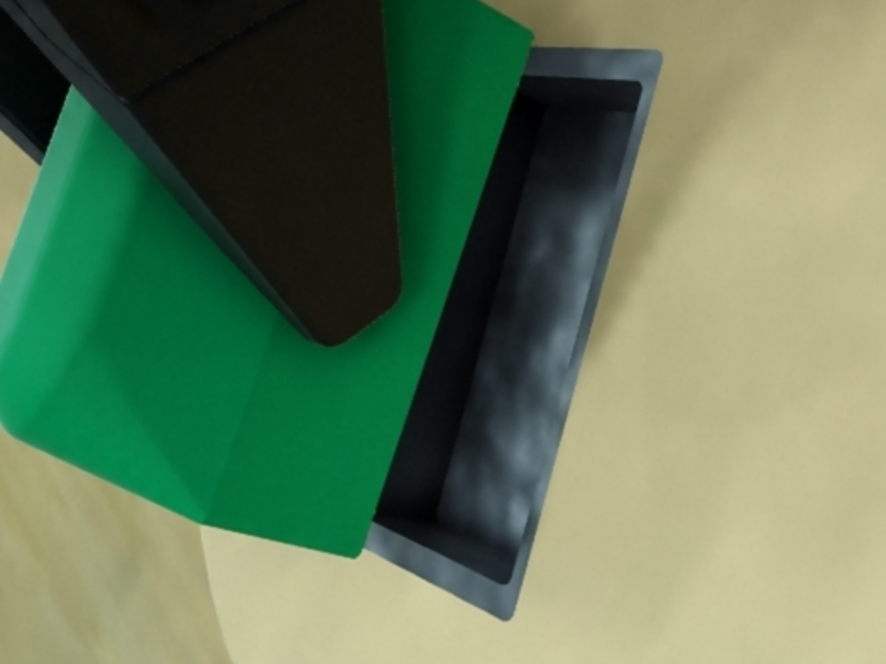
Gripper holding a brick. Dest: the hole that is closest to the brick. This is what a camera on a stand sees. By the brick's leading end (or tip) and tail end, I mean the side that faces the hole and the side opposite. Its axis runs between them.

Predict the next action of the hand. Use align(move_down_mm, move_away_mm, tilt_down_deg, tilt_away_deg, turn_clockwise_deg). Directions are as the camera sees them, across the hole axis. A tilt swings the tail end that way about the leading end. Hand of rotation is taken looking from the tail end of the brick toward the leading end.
align(0.3, -0.4, 5, -10, 2)

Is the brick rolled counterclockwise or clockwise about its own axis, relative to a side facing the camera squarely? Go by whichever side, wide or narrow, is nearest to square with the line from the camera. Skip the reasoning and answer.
Counterclockwise

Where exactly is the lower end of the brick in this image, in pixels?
(387, 281)

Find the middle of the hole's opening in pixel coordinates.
(490, 312)

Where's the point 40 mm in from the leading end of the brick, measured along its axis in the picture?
(62, 154)

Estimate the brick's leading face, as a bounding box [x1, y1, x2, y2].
[255, 29, 537, 562]

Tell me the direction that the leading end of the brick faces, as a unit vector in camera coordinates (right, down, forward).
[0.75, 0.29, 0.59]

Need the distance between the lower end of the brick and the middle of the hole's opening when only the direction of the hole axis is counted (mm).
17.6 mm

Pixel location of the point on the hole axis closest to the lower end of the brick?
(388, 284)

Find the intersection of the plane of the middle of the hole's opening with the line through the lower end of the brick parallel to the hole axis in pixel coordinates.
(489, 310)
